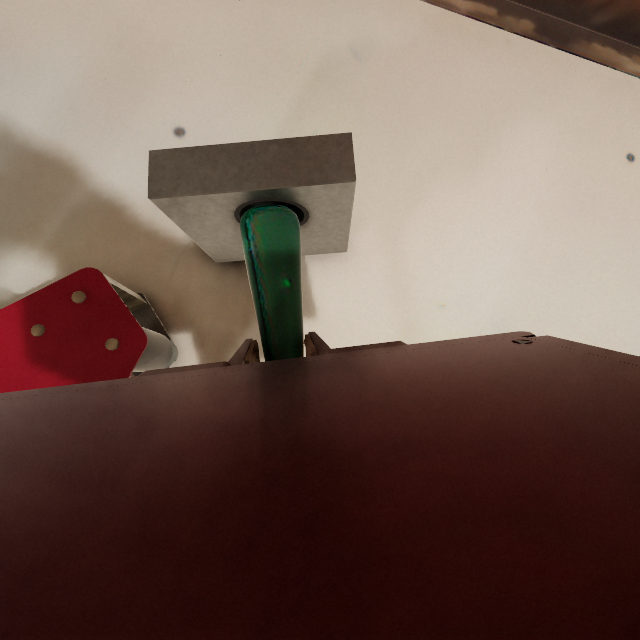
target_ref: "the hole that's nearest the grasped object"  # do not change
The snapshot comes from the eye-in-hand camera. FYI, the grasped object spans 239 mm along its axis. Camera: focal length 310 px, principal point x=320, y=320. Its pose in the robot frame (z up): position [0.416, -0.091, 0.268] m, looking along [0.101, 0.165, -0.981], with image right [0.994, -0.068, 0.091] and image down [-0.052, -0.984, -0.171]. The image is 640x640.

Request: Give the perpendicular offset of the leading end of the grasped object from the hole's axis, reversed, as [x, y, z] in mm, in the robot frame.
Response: [1.7, 0.0, -2.2]
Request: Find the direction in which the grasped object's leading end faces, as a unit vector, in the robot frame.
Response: [-0.06, 1.00, 0.00]
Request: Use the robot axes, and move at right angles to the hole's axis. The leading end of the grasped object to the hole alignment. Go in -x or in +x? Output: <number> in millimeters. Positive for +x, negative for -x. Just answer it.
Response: 2
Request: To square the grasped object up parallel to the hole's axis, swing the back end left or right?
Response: Left
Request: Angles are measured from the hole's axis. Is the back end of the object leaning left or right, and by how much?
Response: Right, 3°
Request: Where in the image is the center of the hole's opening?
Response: x=272, y=216
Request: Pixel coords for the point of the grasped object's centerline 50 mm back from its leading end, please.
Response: x=278, y=304
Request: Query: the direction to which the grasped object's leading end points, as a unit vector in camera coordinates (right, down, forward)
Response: [-0.13, -0.98, 0.16]
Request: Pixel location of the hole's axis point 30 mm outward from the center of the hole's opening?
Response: x=274, y=268
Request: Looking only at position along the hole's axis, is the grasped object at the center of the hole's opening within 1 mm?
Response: Yes
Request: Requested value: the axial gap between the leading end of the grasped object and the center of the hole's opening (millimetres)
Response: 0 mm
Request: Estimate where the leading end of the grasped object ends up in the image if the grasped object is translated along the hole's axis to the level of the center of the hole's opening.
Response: x=269, y=214
